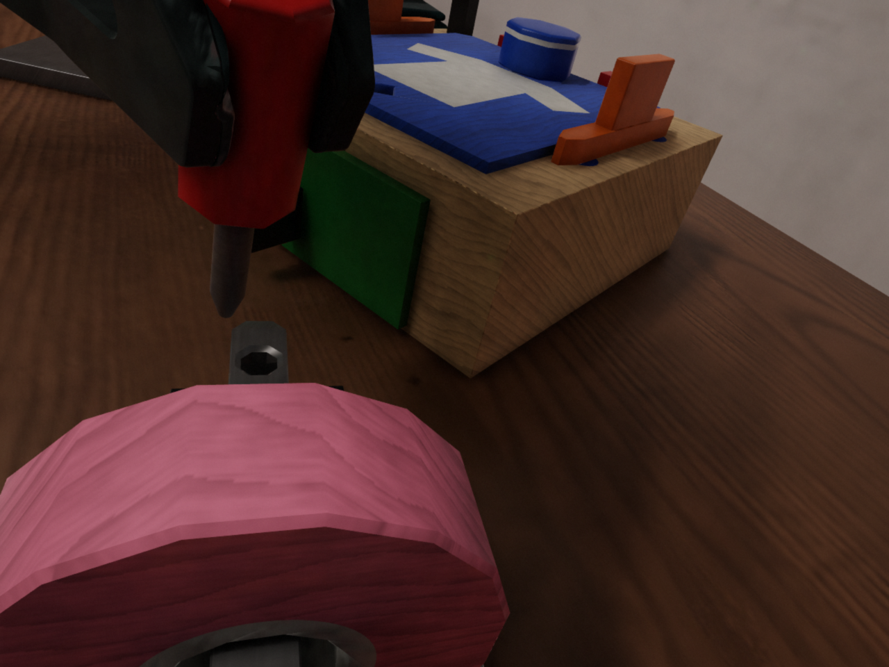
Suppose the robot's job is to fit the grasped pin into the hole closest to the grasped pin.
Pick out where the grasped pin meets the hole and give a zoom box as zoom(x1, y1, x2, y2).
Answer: zoom(0, 80, 430, 510)
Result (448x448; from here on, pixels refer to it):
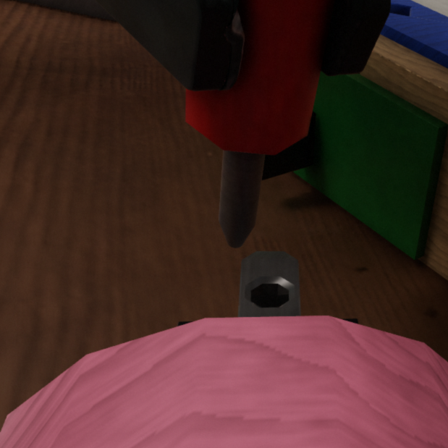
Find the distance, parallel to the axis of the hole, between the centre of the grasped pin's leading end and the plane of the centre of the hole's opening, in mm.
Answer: 15.4 mm
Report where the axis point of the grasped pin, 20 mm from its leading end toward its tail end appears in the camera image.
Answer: (244,156)
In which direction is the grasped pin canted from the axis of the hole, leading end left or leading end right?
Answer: left
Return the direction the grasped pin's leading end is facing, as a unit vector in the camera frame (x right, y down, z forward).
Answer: [-0.34, 0.59, 0.73]
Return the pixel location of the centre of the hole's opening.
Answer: (270,291)
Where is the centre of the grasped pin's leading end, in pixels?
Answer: (235,243)
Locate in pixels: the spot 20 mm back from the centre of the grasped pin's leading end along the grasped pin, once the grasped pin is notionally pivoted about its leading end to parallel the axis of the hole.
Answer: (230,133)
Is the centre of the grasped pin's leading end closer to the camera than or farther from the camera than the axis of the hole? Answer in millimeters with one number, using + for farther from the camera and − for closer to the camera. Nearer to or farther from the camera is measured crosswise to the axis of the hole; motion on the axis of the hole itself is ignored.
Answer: -5.2
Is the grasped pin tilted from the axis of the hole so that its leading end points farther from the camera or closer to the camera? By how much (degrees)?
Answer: 15.1° farther
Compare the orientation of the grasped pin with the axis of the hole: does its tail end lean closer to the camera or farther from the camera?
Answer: closer
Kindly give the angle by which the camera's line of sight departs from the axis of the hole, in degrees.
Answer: 49.0
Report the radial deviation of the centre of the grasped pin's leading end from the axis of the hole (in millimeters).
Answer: 7.7
